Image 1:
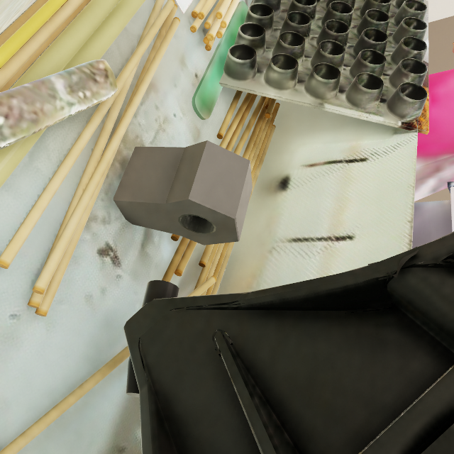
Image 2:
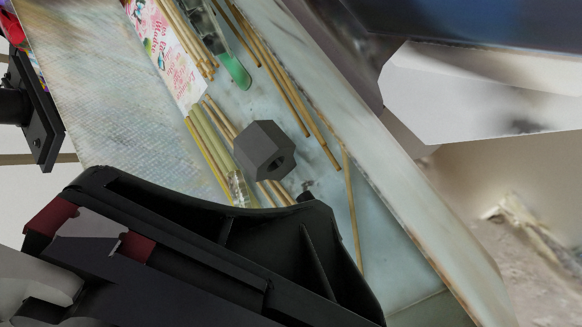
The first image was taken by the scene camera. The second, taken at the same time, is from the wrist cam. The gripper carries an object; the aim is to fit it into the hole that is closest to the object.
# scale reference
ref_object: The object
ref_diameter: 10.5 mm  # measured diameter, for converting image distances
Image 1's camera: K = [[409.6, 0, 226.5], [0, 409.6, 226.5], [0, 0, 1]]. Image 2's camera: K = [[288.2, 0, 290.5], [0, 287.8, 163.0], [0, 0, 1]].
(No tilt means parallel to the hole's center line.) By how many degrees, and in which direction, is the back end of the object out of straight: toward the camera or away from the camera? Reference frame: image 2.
6°, toward the camera
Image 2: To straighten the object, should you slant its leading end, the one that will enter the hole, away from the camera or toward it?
toward
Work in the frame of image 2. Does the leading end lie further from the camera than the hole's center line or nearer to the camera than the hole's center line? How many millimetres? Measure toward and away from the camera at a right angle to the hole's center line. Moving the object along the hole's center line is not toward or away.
5 mm further
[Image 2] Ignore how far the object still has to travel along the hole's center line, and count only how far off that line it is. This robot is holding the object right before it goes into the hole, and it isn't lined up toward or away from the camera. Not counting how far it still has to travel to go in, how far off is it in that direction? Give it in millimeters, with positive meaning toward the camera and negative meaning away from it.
-5 mm
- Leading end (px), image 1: (163,286)
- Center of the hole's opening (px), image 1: (197,224)
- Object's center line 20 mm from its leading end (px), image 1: (149,348)
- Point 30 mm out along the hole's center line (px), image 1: (172,305)
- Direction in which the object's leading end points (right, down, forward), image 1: [0.12, -0.84, 0.52]
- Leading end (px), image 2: (302,196)
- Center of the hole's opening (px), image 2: (275,164)
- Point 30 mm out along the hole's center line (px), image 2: (307,201)
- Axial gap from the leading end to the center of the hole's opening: 25 mm
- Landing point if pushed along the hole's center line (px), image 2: (277,166)
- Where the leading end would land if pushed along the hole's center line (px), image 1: (184,221)
